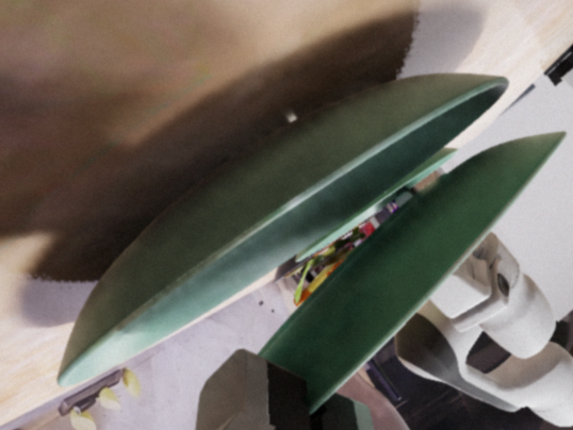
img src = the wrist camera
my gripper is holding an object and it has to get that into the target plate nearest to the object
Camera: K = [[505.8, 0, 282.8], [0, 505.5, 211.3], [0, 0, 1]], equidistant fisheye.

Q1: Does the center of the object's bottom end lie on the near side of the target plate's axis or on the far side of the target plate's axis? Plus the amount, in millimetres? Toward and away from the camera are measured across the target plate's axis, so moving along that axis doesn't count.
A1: Hard to tell from this view: somewhere between 9 mm to the near side and 14 mm to the far side. A closer look or another angle would help.
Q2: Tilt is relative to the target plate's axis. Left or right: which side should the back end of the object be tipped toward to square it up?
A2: Left
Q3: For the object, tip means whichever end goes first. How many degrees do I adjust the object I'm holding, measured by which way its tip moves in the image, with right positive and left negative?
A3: 11°
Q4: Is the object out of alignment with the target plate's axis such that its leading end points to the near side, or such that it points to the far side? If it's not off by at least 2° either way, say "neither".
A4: far side
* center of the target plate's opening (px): (291, 244)
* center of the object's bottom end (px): (351, 285)
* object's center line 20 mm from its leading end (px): (390, 323)
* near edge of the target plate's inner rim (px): (263, 227)
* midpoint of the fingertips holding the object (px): (284, 388)
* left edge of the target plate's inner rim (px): (98, 373)
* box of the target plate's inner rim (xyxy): [66, 86, 503, 382]
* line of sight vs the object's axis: 84°
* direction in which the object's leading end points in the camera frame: [-0.68, -0.67, 0.31]
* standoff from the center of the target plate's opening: 24 mm
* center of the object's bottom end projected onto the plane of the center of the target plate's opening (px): (314, 231)
